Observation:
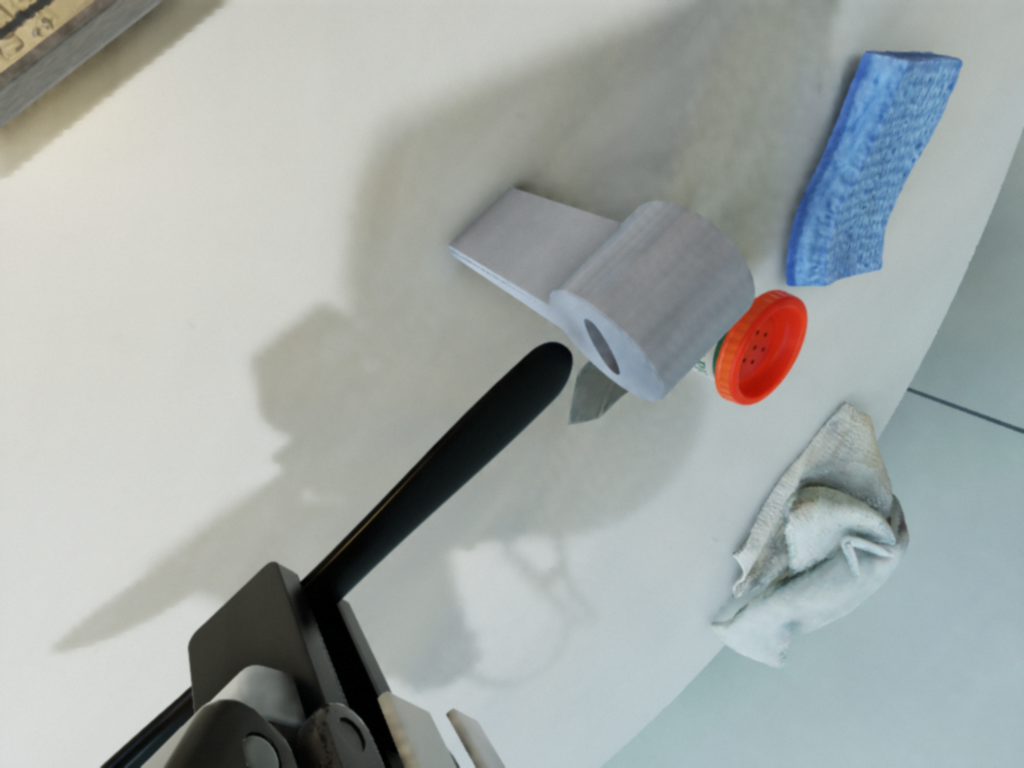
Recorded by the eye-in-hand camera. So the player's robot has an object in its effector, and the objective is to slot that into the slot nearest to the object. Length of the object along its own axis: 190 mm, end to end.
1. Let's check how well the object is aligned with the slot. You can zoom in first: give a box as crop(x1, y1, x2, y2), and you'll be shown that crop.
crop(370, 270, 660, 560)
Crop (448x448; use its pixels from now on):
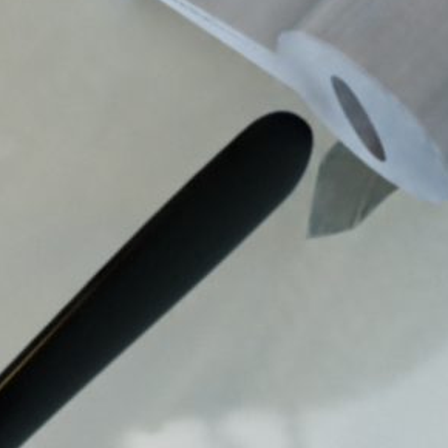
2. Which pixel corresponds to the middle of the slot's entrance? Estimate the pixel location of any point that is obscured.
(359, 121)
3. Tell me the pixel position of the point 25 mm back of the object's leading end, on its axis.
(200, 230)
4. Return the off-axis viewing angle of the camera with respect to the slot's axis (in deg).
74
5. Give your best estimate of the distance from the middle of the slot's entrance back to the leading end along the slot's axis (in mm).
5.8
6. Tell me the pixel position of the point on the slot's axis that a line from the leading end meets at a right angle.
(334, 146)
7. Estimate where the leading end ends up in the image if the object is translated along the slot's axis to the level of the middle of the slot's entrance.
(331, 103)
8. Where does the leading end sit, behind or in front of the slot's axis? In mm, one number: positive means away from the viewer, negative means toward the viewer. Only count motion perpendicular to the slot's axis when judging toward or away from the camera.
4.0
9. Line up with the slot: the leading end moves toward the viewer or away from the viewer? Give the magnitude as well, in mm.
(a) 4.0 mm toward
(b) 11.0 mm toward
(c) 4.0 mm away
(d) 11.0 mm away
a
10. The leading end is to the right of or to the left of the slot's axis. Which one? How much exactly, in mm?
5.3 mm left
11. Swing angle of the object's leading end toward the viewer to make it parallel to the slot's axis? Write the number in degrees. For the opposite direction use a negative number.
9
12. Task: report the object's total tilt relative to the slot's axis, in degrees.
9
